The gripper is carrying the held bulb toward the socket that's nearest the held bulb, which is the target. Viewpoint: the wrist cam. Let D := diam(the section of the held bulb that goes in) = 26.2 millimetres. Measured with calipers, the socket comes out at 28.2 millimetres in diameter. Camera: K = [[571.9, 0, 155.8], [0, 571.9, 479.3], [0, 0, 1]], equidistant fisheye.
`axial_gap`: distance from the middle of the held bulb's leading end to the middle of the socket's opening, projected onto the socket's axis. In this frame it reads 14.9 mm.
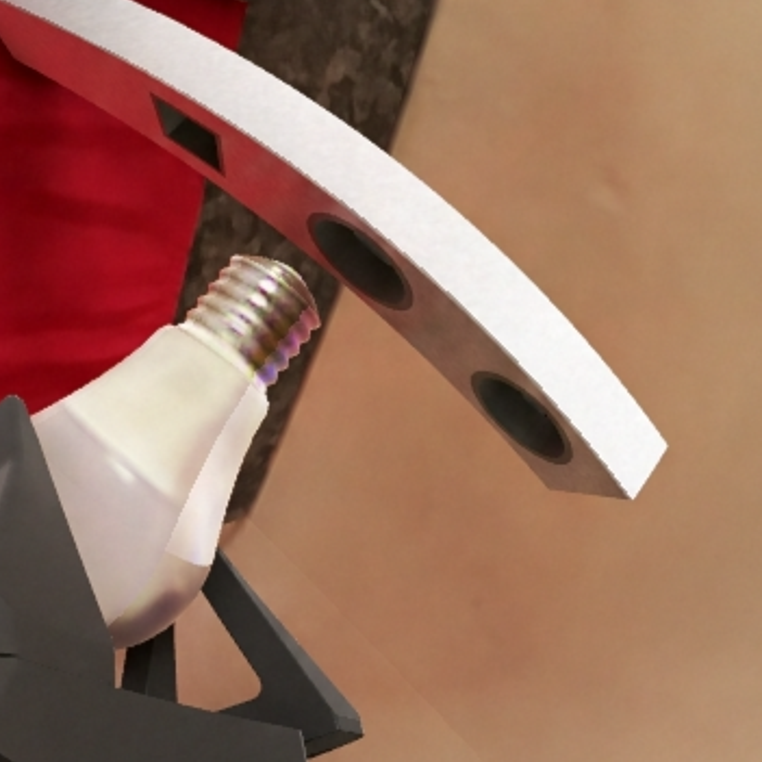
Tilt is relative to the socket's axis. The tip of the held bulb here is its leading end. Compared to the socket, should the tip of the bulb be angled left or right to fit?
Right.
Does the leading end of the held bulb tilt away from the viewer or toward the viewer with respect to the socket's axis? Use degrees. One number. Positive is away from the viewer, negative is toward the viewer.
0
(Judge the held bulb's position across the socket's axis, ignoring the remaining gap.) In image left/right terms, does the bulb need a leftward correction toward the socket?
No
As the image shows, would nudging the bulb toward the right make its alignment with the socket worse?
No
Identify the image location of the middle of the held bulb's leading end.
(290, 273)
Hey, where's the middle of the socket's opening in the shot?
(359, 262)
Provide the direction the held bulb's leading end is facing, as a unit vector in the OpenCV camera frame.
[0.61, -0.78, -0.14]
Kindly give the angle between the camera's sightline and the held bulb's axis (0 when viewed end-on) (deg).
74°
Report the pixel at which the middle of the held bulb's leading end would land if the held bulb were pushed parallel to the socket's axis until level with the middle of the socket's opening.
(328, 231)
